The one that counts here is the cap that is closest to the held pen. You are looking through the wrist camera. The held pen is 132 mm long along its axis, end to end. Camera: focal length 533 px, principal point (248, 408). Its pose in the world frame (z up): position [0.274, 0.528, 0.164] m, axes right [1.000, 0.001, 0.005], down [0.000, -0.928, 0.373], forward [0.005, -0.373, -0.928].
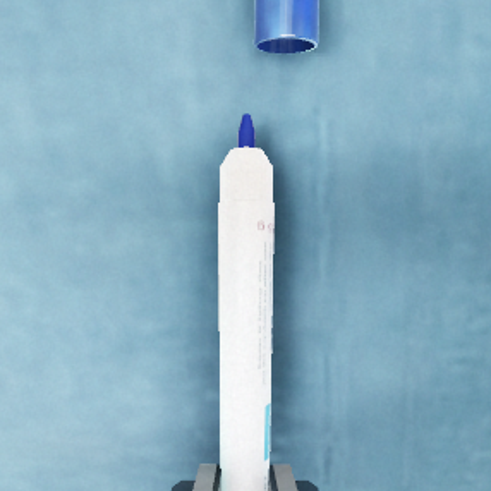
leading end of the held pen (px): (246, 114)
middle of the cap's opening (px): (285, 46)
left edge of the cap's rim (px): (256, 46)
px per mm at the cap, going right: 4.2
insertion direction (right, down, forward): [0.00, -0.93, -0.37]
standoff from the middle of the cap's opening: 14.5 mm
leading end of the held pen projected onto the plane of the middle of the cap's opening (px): (246, 44)
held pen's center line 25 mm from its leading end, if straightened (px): (246, 223)
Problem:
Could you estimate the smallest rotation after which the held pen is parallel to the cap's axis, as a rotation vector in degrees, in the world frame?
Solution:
[7, 0, 0]
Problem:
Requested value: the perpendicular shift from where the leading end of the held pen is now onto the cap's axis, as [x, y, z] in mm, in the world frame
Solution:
[9.2, 0.0, -1.8]
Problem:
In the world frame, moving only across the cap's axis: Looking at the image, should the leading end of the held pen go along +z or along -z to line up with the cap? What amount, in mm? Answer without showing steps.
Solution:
1.8 mm -z
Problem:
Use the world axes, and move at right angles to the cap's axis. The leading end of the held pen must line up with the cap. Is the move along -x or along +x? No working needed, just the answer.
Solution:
+x
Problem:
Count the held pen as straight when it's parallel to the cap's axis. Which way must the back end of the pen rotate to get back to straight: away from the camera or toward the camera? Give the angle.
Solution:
Away from the camera, 7.3°
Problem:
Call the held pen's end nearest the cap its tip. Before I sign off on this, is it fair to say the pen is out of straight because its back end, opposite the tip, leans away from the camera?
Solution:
No
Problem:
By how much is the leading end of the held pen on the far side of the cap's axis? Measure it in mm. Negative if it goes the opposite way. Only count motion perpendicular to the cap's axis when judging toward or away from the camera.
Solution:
-2.1
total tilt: 7.3°
